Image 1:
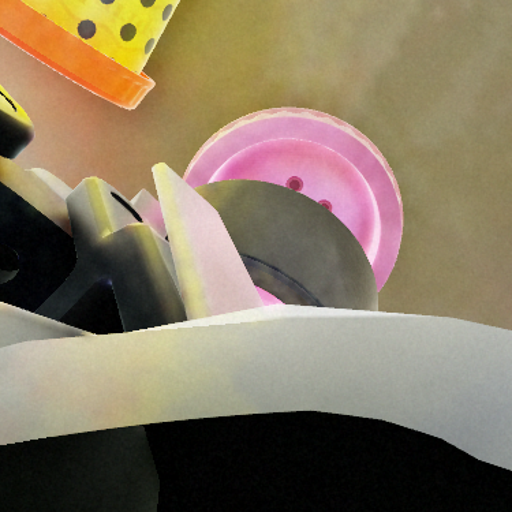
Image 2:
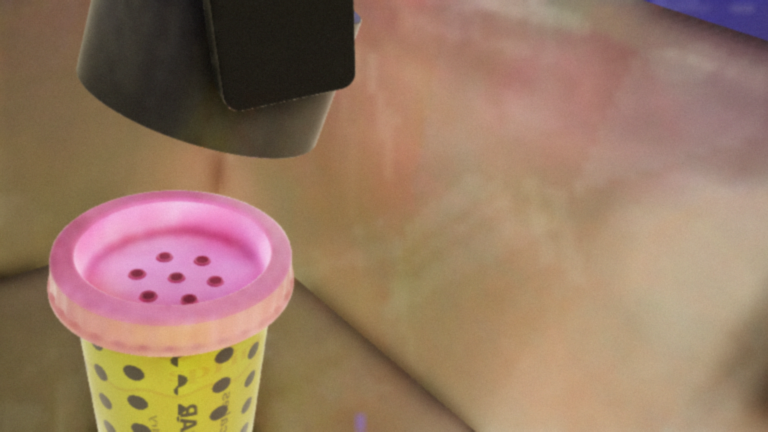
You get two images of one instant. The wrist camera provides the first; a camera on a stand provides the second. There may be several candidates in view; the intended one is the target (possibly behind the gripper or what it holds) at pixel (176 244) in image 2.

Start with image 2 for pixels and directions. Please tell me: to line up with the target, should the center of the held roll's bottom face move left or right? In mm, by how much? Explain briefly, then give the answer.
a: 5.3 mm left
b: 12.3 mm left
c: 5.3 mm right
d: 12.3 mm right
Leading end at (203, 103), target at (176, 244)
Gap along the axis ≈ 33.0 mm
Pushed straight on, it lands at (201, 246)
Its miss has a component of 25.6 px right
Scale that way ≈ 4.81 px/mm
Offset = 25.6 / 4.81 = 5.3 mm
Answer: a

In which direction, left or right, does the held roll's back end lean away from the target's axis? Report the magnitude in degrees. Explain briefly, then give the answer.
Leading end at (203, 103)
10 mm back along its center line: (217, 55)
If it were straight, that would be at (203, 53)
The difference has a component of 14.2 px right
At about 5.53 px/mm, that's 14.2 / 5.53 = 2.6 mm
Its back end leans asin(2.6 / 10) = 15° that way, so its leading end points left
Answer: Right, 15°

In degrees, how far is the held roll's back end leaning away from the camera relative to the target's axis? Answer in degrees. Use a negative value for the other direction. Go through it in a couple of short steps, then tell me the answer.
If it were straight, the held roll would be seen about 67° from end-on
It's seen about 71° from end-on
Its back end leans 71 - 67 = 4° farther from the camera, so its leading end points closer to the camera
Answer: +4

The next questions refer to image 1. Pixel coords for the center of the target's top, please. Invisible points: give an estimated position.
(287, 231)

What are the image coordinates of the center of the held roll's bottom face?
(254, 292)

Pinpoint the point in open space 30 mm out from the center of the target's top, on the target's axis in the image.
(281, 275)

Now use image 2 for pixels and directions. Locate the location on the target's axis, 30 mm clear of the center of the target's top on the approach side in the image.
(174, 115)

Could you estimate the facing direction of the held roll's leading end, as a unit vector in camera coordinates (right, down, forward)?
[-0.37, 0.85, 0.37]

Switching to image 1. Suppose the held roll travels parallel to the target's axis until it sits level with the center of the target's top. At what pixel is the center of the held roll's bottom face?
(265, 241)
